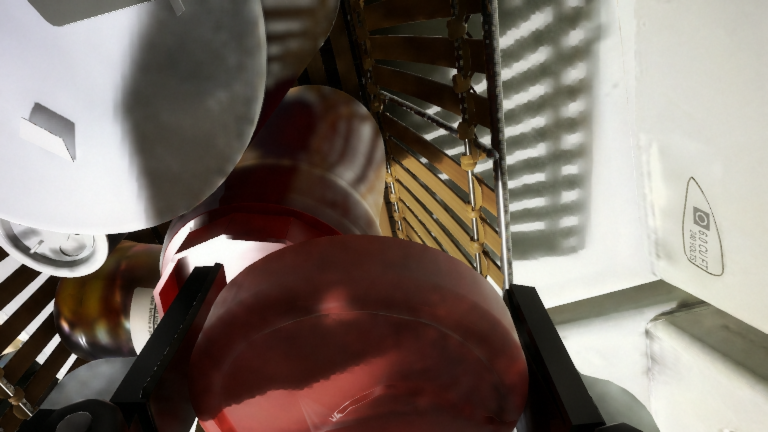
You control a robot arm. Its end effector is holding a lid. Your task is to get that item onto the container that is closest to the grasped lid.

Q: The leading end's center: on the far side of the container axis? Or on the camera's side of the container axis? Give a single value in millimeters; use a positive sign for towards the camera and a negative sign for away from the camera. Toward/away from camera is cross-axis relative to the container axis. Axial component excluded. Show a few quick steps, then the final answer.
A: Leading end at [361, 357], container at [261, 320]
Gap along the axis ≈ 25.2 mm
Pushed straight on, it lands at [366, 280]
Its miss has a component of 58.0 px towards the camera
Scale that way ≈ 2.72 px/mm
Offset = 58.0 / 2.72 = 21.3 mm
So: 21.3
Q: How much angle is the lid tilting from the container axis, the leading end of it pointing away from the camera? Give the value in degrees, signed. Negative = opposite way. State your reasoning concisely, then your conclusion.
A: If it were straight, the lid would be seen about 50° from end-on
It's seen about 50° from end-on
Its rear end leans 50 - 50 = 0°
So: 0
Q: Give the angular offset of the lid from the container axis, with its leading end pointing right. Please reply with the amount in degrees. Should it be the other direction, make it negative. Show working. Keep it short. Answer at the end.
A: Leading end at [361, 357]
10 mm back along its center line: [360, 398]
If it were straight, that would be at [358, 398]
The difference has a component of 1.3 px right
At about 5.06 px/mm, that's 1.3 / 5.06 = 0.3 mm
Its rear end leans asin(0.3 / 10) = 2° that way, so its leading end points left
So: -2
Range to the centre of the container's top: 13.3 cm
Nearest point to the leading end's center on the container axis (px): [235, 399]
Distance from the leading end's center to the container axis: 33.3 mm
